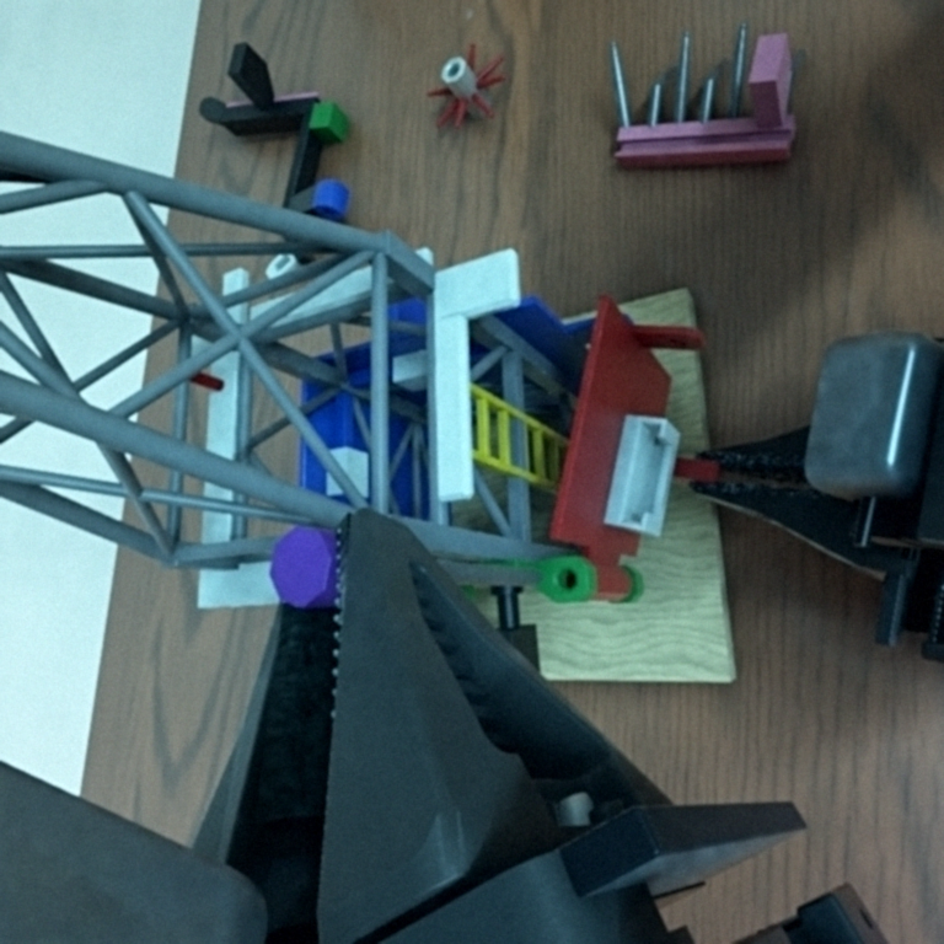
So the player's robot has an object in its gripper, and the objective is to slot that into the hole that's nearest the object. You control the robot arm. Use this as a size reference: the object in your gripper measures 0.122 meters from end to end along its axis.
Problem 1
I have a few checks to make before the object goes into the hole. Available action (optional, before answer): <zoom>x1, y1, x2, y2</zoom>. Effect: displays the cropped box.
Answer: <zoom>490, 520, 620, 650</zoom>
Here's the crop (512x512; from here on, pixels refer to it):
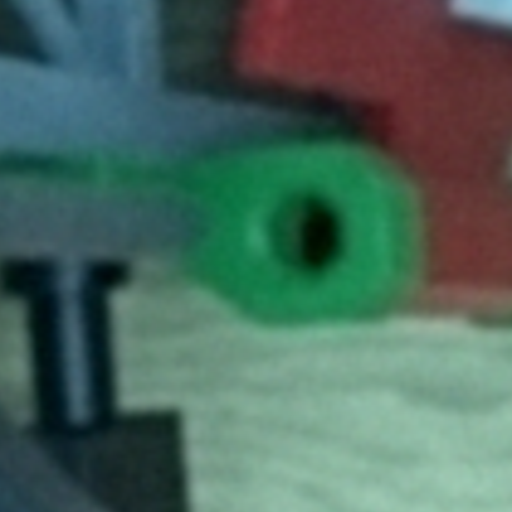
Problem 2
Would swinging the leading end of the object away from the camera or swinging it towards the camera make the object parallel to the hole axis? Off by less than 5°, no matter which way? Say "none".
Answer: none
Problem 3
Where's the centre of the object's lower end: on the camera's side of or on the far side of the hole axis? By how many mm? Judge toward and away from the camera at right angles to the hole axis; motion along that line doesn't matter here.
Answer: 8.5 mm to the far side
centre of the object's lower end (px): (199, 226)
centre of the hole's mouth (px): (296, 233)
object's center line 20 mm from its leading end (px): (105, 222)
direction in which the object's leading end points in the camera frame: [0.48, 0.15, 0.87]
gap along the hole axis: 2.0 mm
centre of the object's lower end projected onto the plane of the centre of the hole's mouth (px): (208, 227)
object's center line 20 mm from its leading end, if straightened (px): (103, 217)
